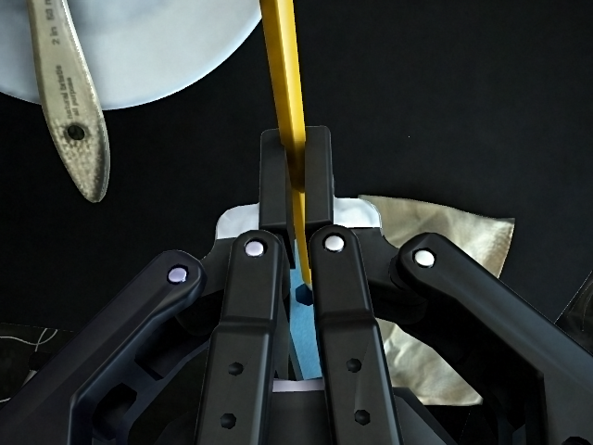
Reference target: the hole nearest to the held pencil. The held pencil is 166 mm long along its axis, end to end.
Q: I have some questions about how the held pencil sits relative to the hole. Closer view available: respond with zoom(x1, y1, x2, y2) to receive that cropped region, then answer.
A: zoom(260, 240, 360, 340)
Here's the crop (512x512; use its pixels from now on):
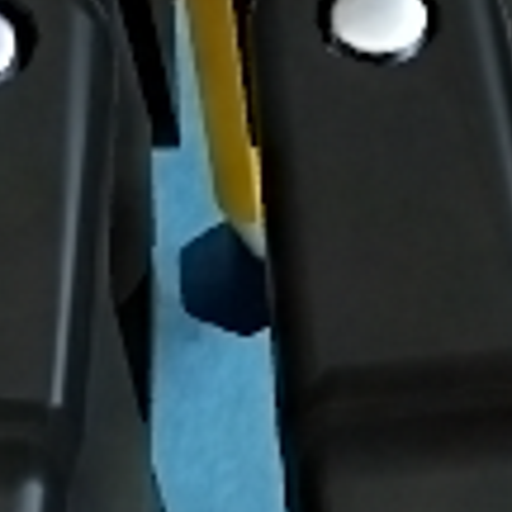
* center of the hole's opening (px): (241, 275)
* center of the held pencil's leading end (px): (265, 261)
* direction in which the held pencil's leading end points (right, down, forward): [0.09, 0.59, 0.81]
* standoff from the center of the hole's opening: 3 mm
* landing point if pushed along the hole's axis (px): (265, 276)
